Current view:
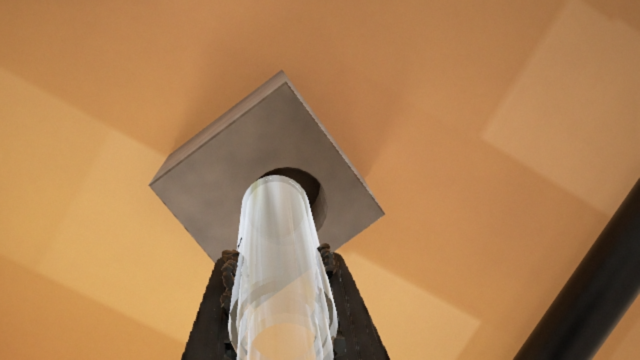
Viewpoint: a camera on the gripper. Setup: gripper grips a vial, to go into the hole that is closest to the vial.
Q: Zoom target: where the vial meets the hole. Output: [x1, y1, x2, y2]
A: [130, 140, 350, 360]
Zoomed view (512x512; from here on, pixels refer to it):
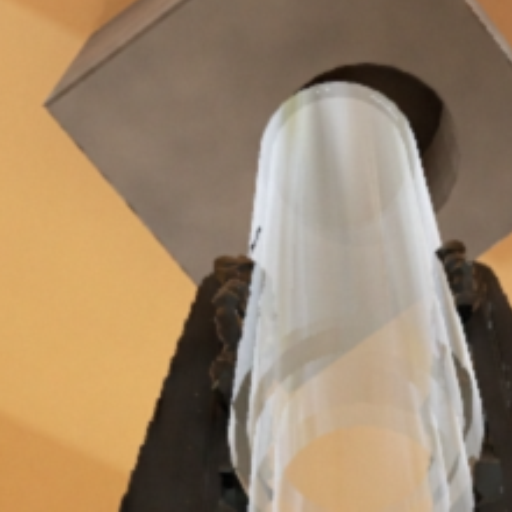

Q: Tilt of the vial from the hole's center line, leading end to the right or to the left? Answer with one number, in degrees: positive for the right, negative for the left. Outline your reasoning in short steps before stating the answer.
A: Leading end at (338, 155)
50 mm back along its center line: (350, 330)
If it were straight, that would be at (349, 332)
The difference has a component of 1.3 px to the right
At about 12.83 px/mm, that's 1.3 / 12.83 = 0.1 mm
Its tail end leans asin(0.1 / 50) = 0° that way
Answer: 0

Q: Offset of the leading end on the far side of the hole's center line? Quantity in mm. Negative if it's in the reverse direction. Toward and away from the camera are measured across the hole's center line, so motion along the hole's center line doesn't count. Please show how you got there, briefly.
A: Leading end at (338, 155), hole at (365, 156)
Gap along the axis ≈ 0.2 mm
Pushed straight in, it lands at (338, 154)
Its miss has a component of 4.0 px nearer to the camera
Scale that way ≈ 8.75 px/mm
Offset = 4.0 / 8.75 = 0.5 mm
Answer: -0.5

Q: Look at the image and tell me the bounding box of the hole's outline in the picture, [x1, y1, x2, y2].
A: [269, 62, 460, 246]

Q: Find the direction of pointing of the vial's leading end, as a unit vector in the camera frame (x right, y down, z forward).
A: [-0.08, -0.23, 0.97]

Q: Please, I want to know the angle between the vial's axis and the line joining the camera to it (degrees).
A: 16 degrees

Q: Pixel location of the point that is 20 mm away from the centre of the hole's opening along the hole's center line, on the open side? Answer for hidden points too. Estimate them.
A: (372, 213)
